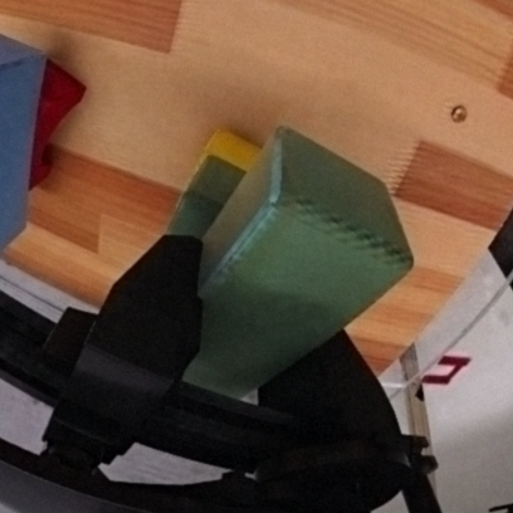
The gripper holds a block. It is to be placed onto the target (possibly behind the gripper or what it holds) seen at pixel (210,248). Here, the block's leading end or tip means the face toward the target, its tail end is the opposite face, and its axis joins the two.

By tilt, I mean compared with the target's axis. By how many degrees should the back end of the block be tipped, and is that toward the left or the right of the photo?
4.5°, toward the left.

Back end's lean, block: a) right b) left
a

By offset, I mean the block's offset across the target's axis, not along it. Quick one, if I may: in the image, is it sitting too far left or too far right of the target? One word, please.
right

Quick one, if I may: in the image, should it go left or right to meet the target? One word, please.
left

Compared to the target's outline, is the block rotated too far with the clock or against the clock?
with

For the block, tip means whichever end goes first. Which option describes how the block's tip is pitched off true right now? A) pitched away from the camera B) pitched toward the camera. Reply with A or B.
B
